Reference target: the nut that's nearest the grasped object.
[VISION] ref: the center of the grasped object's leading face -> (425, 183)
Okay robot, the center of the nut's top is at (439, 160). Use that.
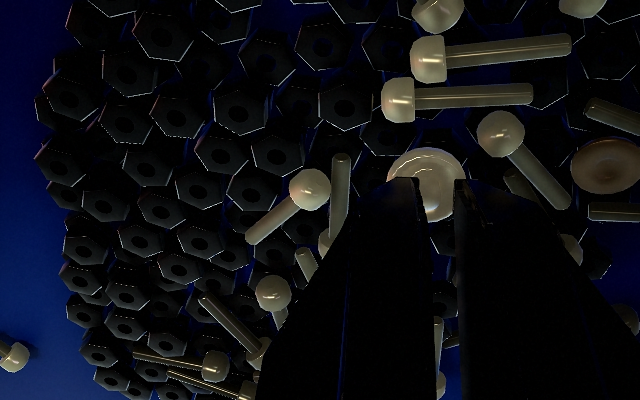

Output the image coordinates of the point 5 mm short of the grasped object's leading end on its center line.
(427, 198)
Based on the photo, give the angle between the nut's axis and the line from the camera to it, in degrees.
39
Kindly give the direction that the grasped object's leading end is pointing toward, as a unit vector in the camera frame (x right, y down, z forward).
[0.06, -0.46, 0.89]
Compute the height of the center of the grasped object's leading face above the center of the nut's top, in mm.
5
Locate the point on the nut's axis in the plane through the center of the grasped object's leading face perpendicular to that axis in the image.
(438, 179)
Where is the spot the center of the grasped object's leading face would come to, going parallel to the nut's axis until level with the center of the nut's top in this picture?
(426, 163)
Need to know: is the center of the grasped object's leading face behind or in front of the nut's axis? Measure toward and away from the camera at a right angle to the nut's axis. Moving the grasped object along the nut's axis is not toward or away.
behind
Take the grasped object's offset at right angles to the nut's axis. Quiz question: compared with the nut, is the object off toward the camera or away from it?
Away from it
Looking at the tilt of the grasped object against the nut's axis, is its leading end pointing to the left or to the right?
left
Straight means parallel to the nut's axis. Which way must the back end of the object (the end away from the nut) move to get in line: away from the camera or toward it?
Away from the camera
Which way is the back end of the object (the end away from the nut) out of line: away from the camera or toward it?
Toward it
